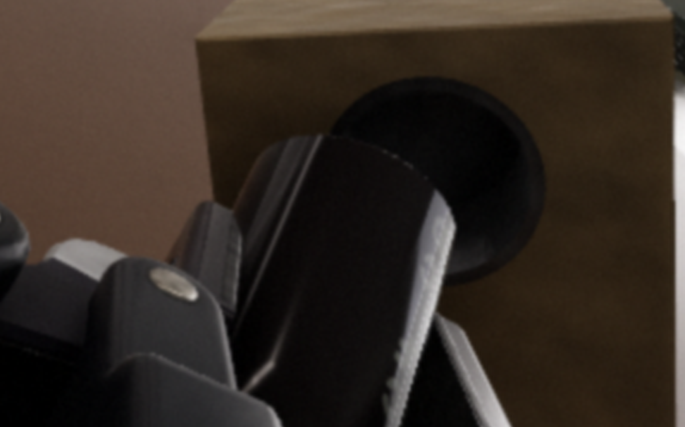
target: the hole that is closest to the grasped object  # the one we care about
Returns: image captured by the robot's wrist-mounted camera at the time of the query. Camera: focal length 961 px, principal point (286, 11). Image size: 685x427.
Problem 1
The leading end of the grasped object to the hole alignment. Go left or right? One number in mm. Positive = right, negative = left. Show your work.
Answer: Leading end at (352, 204), hole at (429, 184)
Gap along the axis ≈ 15.0 mm
Pushed straight in, it lands at (363, 164)
Its miss has a component of 68.9 px left
Scale that way ≈ 6.42 px/mm
Offset = 68.9 / 6.42 = 10.7 mm
Answer: 10.7

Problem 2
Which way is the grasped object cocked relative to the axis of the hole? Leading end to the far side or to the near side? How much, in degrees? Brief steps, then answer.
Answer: Leading end at (352, 204)
30 mm back along its center line: (279, 394)
If it were straight, that would be at (321, 315)
The difference has a component of 106.0 px to the far side
At about 7.46 px/mm, that's 106.0 / 7.46 = 14.2 mm
Its tail end leans asin(14.2 / 30) = 28° that way, so its leading end points to the near side
Answer: 28° to the near side

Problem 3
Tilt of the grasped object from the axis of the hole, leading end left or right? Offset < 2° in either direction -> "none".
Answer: right

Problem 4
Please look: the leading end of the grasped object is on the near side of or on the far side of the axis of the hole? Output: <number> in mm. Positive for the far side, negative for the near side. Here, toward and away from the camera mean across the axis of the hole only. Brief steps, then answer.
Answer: Leading end at (352, 204), hole at (429, 184)
Gap along the axis ≈ 15.0 mm
Pushed straight in, it lands at (363, 164)
Its miss has a component of 6.2 px to the near side
Scale that way ≈ 5.9 px/mm
Offset = 6.2 / 5.9 = 1.1 mm
Answer: -1.1
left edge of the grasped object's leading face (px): (253, 173)
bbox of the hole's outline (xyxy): [331, 90, 531, 274]
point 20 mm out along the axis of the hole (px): (423, 243)
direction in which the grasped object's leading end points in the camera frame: [0.34, -0.63, 0.70]
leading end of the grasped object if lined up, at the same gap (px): (425, 227)
